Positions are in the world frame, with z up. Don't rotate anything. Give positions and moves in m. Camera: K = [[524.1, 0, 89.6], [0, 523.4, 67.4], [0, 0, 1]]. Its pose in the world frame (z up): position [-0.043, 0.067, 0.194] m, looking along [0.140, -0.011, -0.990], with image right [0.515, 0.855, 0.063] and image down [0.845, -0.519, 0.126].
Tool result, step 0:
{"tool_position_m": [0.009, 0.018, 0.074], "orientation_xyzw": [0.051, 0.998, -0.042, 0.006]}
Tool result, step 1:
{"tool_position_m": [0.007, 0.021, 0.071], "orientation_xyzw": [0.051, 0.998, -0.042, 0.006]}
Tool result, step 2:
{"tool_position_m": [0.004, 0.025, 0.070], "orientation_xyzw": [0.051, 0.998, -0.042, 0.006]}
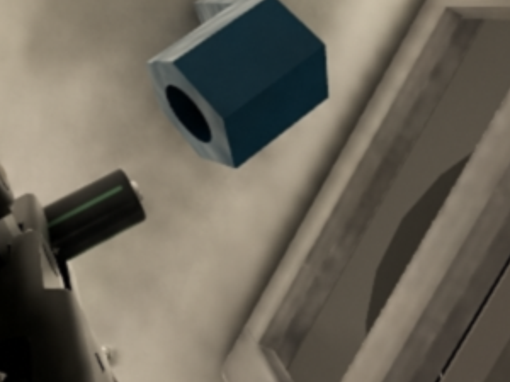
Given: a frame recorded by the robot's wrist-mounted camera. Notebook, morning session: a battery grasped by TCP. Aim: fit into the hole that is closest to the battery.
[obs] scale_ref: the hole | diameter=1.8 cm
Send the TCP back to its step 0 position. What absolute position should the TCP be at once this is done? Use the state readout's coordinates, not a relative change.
[0.009, 0.018, 0.074]
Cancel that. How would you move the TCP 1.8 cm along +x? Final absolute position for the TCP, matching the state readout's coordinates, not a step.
[0.022, 0.025, 0.070]
